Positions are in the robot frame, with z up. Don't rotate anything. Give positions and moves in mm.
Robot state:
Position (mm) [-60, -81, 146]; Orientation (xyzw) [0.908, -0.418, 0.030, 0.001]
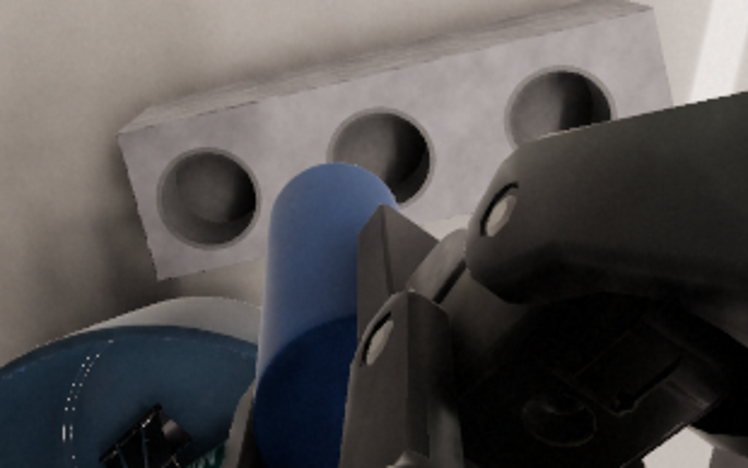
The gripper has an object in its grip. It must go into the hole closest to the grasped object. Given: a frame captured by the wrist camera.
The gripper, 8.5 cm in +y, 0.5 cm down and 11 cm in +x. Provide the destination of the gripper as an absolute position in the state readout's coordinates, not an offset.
[50, 4, 141]
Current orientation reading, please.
[0.908, -0.418, 0.030, 0.001]
